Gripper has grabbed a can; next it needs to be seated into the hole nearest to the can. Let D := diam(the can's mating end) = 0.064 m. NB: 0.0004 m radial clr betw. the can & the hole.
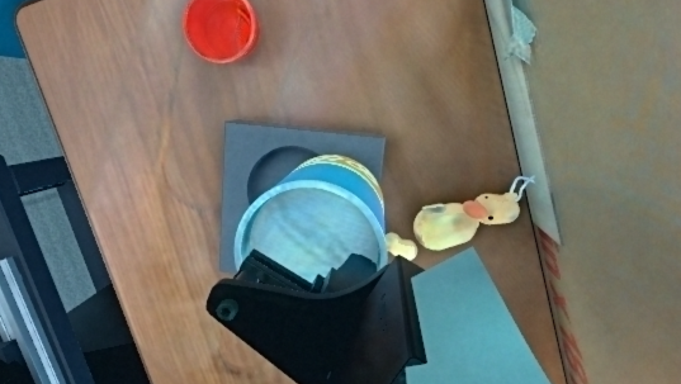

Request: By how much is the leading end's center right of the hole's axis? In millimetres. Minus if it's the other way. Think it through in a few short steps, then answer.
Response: Leading end at (332, 205), hole at (292, 192)
Gap along the axis ≈ 22.4 mm
Pushed straight in, it lands at (336, 196)
Its miss has a component of 43.3 px right
Scale that way ≈ 1.45 px/mm
Offset = 43.3 / 1.45 = 29.9 mm
Final answer: 29.9
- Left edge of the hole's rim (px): (246, 191)
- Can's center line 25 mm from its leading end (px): (326, 217)
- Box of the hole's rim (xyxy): [247, 146, 339, 237]
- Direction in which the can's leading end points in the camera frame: [0.09, -0.16, 0.98]
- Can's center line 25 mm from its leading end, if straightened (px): (326, 217)
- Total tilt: 0 degrees
